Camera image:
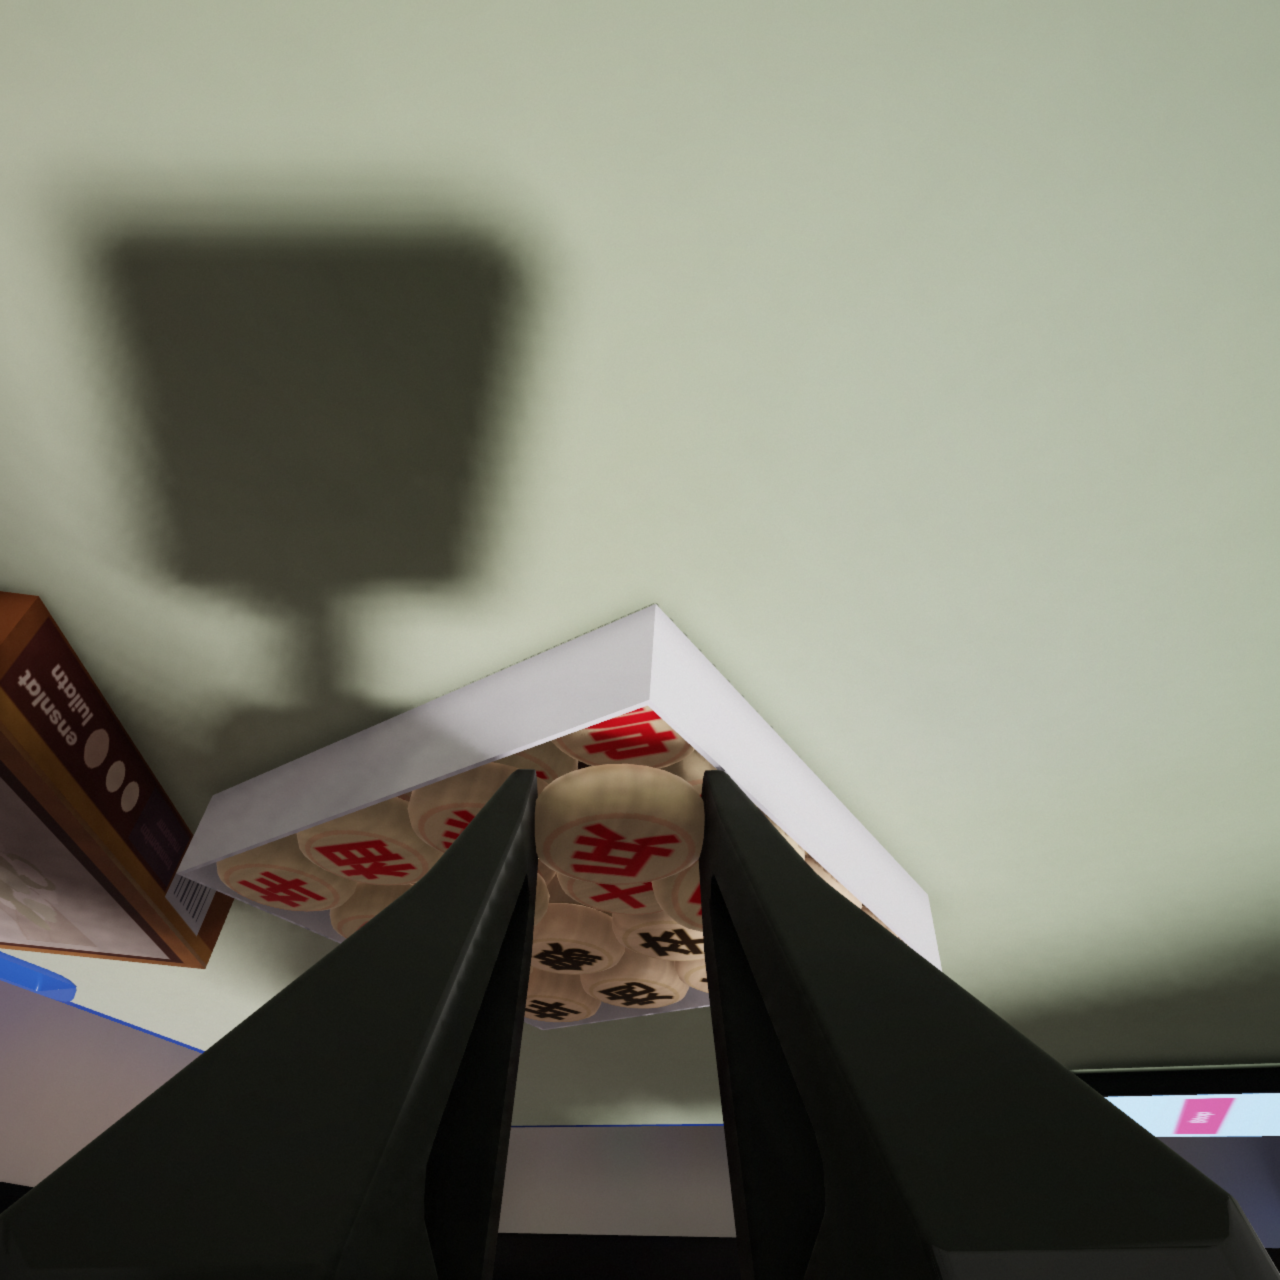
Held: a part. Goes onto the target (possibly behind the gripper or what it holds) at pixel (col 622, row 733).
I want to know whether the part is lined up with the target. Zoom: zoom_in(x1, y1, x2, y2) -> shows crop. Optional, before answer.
zoom_in(510, 610, 770, 870)
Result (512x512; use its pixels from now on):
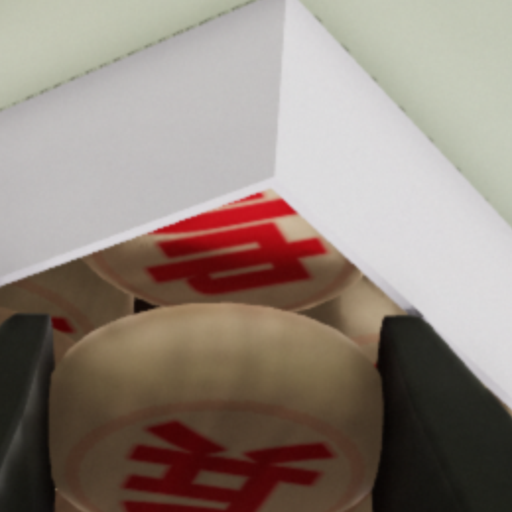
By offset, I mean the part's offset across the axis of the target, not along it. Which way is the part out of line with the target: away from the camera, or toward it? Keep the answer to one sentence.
It is out of line away from the camera.
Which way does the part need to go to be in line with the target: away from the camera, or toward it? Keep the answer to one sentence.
It needs to go toward the camera.
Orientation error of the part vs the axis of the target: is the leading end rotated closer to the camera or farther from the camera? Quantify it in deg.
1 degree farther
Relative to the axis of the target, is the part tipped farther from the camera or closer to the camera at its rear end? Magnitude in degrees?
1 degree closer
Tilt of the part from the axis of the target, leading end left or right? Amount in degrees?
4 degrees left
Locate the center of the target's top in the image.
(222,243)
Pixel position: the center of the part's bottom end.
(215,380)
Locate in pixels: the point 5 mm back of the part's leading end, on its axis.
(215,439)
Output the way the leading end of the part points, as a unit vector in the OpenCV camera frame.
[-0.02, -0.74, 0.67]
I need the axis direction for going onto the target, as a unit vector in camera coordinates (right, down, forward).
[0.06, -0.75, 0.66]
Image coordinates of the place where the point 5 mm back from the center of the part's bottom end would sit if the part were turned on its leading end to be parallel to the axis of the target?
(210,440)
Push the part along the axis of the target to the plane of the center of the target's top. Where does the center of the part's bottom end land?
(224,274)
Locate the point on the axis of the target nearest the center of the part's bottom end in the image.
(212,351)
